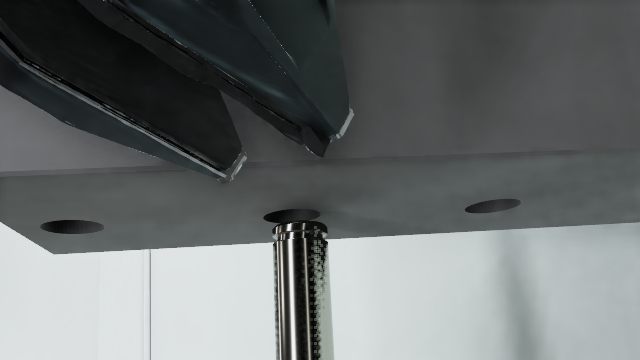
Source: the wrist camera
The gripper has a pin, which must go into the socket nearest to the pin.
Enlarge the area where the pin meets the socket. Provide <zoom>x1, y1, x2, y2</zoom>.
<zoom>130, 90, 400, 360</zoom>
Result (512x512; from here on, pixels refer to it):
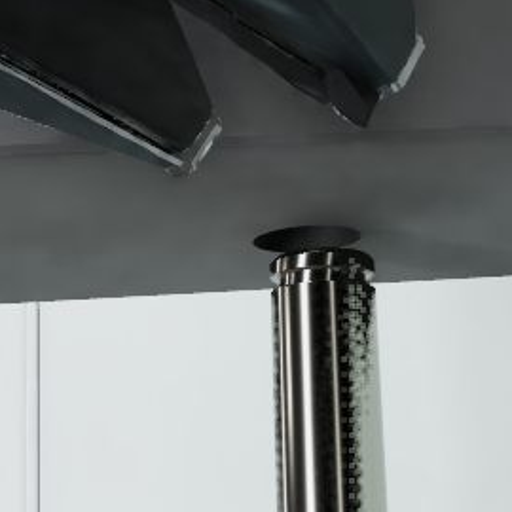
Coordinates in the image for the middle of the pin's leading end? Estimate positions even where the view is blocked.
(321, 258)
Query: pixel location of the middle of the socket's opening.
(307, 239)
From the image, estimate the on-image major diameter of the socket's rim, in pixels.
109
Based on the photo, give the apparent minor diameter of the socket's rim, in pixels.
26
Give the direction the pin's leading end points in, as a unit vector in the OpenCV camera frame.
[-0.05, -0.95, 0.30]
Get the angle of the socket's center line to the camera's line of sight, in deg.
76.1
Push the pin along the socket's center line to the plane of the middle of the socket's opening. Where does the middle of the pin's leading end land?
(320, 235)
